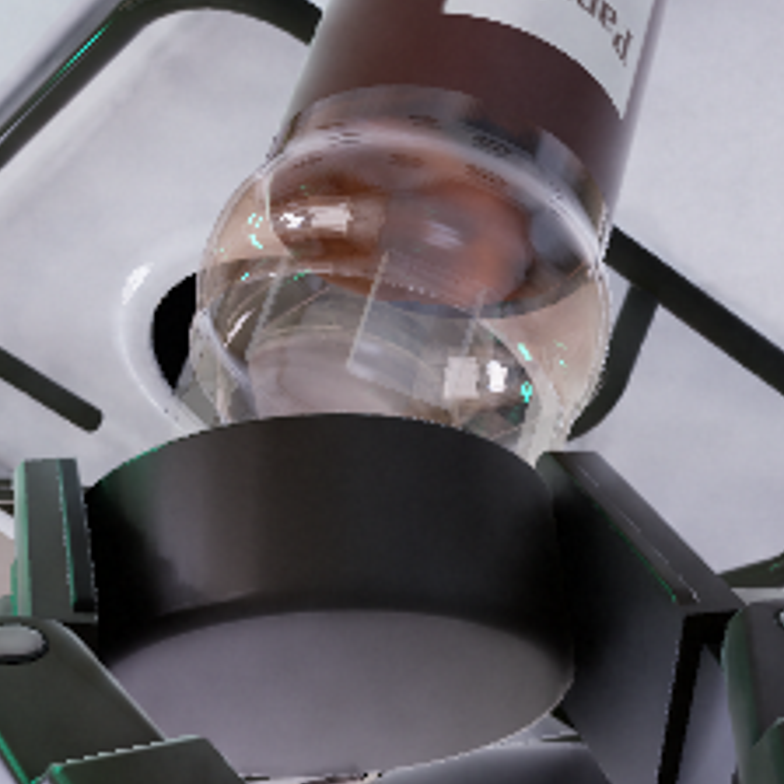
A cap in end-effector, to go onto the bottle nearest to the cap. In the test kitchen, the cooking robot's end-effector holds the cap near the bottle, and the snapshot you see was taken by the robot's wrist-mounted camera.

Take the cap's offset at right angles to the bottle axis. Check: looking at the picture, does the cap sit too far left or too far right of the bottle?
Too far left

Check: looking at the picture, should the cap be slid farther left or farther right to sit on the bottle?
Farther right

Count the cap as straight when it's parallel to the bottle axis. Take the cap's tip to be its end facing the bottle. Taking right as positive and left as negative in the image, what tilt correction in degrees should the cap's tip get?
20°

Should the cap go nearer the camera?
No
